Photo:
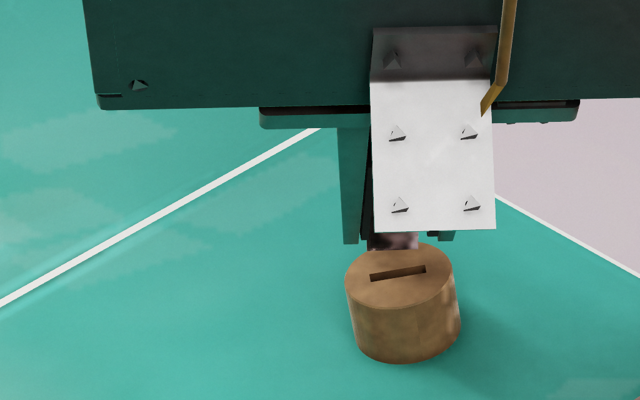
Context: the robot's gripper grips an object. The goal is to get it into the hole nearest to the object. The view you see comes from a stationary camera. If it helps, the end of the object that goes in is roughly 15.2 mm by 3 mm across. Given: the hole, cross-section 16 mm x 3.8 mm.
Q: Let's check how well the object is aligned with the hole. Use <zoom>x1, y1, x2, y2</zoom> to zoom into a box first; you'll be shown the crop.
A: <zoom>350, 200, 450, 300</zoom>
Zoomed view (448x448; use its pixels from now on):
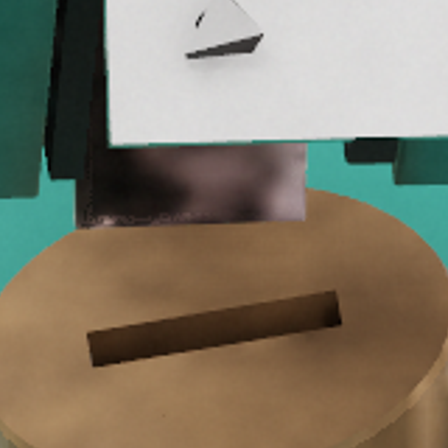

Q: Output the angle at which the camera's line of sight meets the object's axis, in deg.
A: 61 degrees

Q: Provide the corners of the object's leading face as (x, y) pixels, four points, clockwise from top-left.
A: [71, 208], [301, 200], [306, 223], [75, 231]

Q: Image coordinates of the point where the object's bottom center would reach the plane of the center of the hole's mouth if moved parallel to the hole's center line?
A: [200, 281]

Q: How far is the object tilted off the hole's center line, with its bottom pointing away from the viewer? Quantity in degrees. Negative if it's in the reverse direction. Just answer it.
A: -7

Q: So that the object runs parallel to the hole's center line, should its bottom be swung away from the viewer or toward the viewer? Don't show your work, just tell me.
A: away

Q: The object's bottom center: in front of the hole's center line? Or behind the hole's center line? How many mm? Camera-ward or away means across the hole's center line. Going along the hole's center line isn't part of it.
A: behind, 5 mm

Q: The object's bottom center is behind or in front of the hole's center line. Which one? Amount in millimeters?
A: behind, 5 mm

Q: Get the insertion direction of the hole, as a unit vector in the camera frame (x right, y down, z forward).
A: [0.16, 0.81, 0.56]

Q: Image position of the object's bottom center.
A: [188, 216]

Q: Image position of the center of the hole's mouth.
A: [214, 329]

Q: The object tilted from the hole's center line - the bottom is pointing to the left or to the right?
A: left

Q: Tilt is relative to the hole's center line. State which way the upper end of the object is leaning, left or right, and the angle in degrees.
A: Right, 9 degrees

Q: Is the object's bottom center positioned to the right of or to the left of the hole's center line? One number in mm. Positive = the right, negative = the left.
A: 0

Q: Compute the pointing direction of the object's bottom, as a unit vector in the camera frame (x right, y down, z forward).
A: [0.01, 0.89, 0.46]
